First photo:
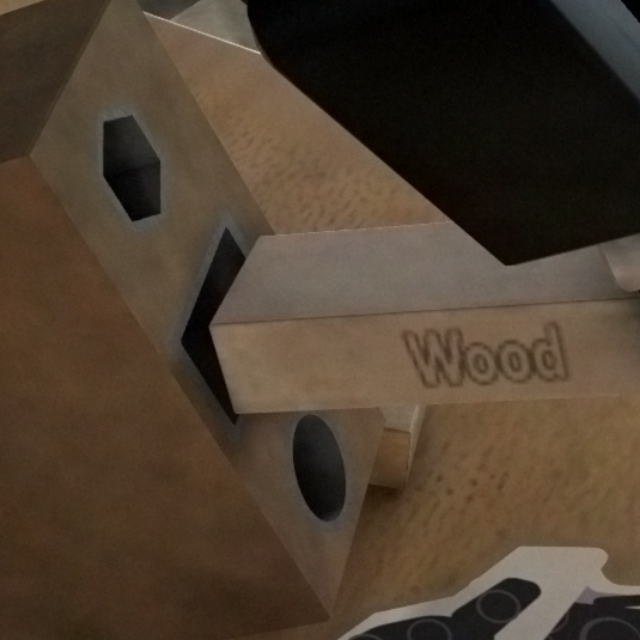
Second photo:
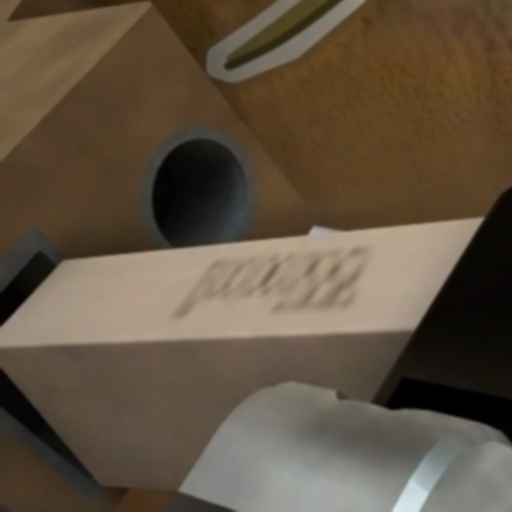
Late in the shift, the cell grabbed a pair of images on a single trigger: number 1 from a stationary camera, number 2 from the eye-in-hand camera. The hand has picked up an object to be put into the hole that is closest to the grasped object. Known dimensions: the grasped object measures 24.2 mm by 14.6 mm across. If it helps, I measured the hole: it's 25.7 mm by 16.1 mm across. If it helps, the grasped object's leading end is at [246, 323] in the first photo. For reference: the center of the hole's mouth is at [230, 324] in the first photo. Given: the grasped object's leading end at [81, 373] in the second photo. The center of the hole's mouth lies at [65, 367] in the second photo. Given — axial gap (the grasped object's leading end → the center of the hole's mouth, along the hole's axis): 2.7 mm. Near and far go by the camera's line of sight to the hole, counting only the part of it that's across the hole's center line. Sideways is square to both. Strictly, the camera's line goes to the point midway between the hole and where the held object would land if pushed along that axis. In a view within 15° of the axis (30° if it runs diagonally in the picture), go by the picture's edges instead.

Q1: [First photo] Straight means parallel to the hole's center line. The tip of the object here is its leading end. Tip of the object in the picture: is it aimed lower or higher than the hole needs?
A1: higher

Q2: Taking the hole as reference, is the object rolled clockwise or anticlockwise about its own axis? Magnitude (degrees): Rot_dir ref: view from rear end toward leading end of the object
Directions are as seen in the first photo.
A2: 8 degrees clockwise

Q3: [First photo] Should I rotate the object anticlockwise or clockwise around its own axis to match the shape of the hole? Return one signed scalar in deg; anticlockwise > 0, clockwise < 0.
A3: +8

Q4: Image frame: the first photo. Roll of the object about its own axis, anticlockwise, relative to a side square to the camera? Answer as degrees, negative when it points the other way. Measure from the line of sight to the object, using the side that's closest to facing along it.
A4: +31

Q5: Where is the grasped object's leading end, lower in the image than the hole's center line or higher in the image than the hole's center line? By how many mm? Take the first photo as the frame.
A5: 0.4 mm lower

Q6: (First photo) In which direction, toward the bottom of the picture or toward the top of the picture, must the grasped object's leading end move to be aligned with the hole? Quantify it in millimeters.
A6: 0.4 mm up

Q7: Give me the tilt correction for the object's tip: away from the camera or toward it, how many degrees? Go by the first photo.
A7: Away from the camera, 6°

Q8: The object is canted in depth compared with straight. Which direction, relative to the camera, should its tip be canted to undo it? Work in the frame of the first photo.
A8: Away from the camera

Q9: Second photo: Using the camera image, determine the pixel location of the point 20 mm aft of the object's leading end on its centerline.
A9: [204, 371]

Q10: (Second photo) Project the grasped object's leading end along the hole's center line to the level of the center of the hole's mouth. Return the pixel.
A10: [69, 370]

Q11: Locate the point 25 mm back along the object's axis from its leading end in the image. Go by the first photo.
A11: [415, 313]

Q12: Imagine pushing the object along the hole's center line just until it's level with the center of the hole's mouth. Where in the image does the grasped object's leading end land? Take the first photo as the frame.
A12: [229, 327]

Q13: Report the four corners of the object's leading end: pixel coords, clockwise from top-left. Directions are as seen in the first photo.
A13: [257, 235], [282, 321], [233, 415], [206, 325]

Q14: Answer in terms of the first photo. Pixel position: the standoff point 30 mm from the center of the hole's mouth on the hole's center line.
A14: [419, 277]

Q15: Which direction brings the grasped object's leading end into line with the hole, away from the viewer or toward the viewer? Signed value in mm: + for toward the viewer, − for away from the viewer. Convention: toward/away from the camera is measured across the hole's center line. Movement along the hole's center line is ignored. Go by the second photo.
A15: +0.6

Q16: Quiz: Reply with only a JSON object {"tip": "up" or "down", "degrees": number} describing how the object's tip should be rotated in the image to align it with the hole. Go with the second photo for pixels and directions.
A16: {"tip": "up", "degrees": 10}
